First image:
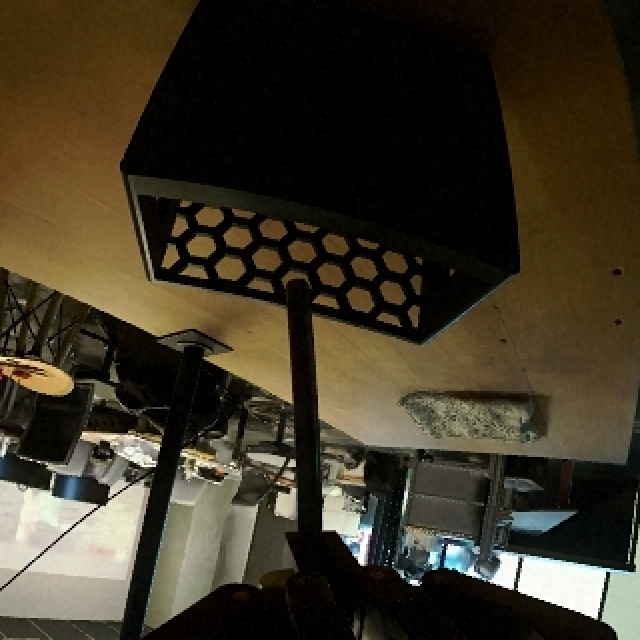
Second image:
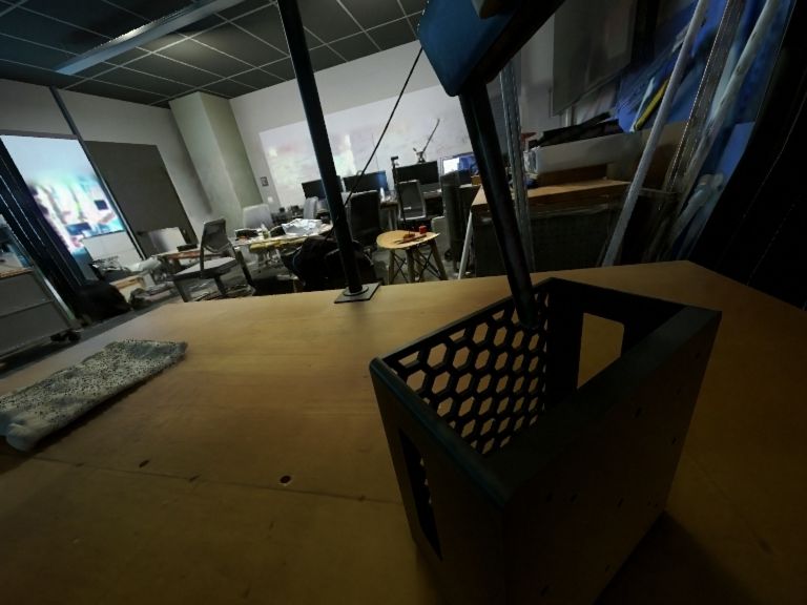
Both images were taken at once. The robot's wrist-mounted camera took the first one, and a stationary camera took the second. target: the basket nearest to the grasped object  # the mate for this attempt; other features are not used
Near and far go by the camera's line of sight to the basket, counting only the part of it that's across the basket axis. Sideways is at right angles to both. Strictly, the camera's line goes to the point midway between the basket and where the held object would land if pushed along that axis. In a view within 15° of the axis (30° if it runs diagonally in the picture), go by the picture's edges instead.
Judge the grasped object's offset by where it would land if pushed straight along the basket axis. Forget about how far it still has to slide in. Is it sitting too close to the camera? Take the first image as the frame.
No

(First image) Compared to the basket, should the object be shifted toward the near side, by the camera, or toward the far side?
Toward the near side, 3.3 mm.

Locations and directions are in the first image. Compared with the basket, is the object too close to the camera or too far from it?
Too far

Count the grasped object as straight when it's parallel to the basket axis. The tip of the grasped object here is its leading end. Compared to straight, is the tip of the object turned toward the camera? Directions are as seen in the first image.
Yes

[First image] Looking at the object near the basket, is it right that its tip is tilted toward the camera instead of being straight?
Yes

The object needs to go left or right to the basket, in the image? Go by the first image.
Right

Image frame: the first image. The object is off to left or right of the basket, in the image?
Left

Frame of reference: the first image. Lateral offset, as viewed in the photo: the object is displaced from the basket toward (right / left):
Left

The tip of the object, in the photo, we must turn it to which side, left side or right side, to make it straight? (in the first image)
right

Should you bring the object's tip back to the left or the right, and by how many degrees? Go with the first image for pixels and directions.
The right, 13°
